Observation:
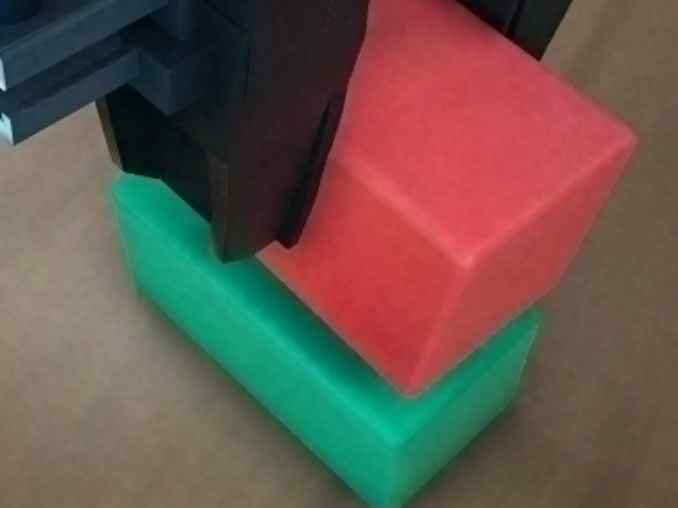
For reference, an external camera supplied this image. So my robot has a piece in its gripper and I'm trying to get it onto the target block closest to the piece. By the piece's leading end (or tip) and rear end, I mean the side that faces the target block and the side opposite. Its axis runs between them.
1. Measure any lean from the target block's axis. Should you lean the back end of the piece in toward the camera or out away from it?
toward

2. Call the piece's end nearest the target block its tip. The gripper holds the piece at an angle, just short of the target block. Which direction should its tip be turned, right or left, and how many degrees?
Right, 8 degrees

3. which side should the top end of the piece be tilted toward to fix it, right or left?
left

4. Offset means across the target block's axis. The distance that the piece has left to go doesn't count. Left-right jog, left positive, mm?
1 mm
